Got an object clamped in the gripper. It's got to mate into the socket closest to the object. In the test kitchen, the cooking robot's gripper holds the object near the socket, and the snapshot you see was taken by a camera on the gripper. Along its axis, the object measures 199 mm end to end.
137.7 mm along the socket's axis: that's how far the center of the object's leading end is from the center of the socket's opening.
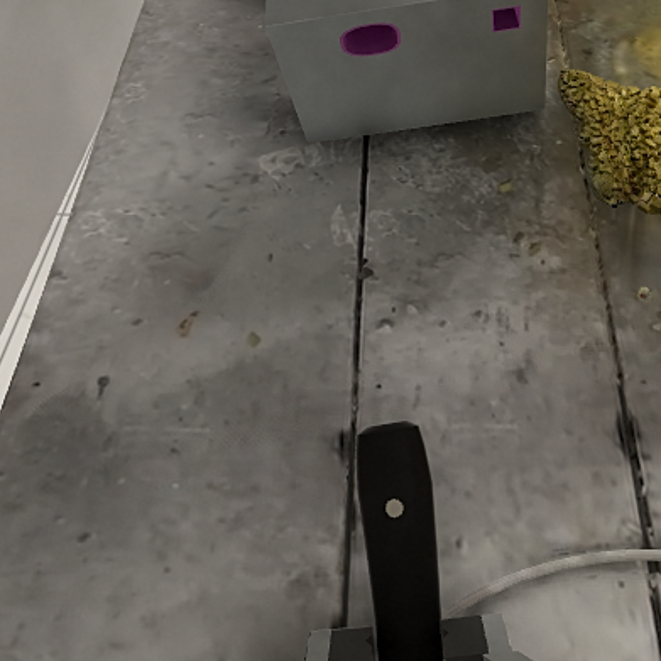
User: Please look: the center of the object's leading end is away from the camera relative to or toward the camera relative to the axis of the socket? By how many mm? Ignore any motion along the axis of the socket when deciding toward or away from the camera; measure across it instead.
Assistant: 3.6 mm away
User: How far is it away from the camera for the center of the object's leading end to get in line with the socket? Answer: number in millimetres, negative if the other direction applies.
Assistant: -3.6
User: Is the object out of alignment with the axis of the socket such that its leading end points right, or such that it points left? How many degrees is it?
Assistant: 0°
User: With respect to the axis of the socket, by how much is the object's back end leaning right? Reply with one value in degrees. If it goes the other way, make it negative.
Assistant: 0
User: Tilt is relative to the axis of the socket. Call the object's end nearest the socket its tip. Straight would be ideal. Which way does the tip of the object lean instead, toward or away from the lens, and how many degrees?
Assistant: Toward the lens, 23°
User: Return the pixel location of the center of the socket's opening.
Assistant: [370, 40]
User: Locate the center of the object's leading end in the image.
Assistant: [389, 421]
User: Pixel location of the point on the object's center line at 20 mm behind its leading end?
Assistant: [396, 506]
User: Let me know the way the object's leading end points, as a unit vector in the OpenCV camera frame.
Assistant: [-0.08, -0.97, 0.22]
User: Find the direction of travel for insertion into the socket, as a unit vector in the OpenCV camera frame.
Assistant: [-0.08, -0.81, 0.58]
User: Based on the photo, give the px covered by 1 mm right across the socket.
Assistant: 2.8
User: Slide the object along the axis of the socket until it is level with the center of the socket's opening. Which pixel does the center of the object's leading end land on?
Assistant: [365, 48]
